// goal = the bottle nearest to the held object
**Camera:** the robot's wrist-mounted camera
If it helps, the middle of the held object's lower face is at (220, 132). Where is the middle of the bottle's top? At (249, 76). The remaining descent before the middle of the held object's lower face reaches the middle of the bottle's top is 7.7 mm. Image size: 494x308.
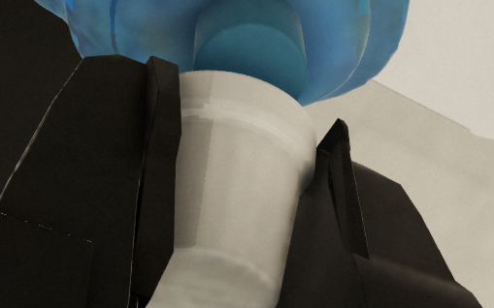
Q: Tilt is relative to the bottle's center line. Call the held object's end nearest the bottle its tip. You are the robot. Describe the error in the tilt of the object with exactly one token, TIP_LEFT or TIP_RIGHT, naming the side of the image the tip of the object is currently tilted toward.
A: TIP_RIGHT
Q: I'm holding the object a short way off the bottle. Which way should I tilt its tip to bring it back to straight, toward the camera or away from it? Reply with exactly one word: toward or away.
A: away
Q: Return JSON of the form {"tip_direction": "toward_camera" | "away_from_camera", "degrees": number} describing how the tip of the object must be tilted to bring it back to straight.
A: {"tip_direction": "away_from_camera", "degrees": 20.1}
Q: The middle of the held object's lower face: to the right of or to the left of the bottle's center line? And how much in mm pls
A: 4.0 mm left
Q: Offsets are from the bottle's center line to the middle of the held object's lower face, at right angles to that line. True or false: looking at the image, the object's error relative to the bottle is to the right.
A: False
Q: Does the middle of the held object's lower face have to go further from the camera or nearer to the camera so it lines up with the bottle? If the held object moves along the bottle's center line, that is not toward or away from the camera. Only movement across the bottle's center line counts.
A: nearer
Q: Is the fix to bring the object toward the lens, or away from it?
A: Toward the lens, 4.0 mm.
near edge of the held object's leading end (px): (213, 67)
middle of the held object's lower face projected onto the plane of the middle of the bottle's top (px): (220, 102)
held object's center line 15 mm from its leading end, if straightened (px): (220, 198)
